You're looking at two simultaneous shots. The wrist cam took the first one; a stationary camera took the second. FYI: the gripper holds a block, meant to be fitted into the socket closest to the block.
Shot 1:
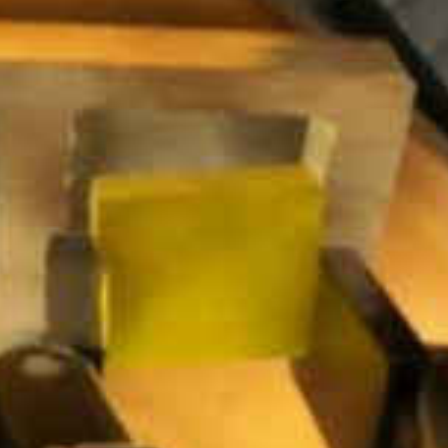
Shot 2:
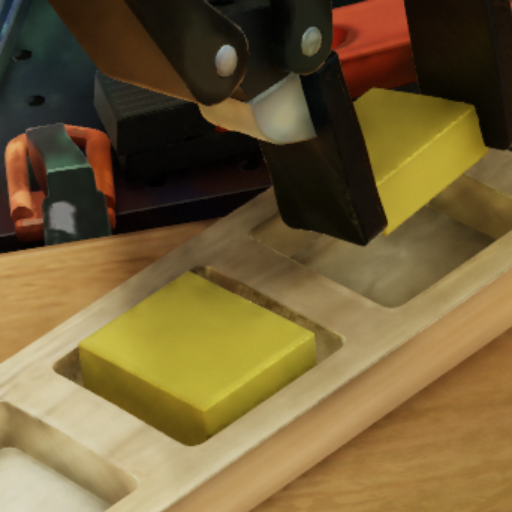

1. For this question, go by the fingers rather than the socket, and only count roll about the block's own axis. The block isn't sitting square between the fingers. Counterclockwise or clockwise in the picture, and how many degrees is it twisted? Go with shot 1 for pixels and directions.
Counterclockwise, 7°
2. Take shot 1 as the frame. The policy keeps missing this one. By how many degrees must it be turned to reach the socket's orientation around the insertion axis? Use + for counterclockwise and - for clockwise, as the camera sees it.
-6°
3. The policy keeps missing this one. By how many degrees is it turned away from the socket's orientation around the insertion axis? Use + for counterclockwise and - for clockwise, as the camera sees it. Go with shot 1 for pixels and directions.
6°
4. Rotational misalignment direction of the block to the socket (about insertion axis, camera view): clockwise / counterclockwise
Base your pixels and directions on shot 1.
counterclockwise
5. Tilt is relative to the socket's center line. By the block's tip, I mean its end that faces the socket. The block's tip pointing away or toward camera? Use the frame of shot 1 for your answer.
away
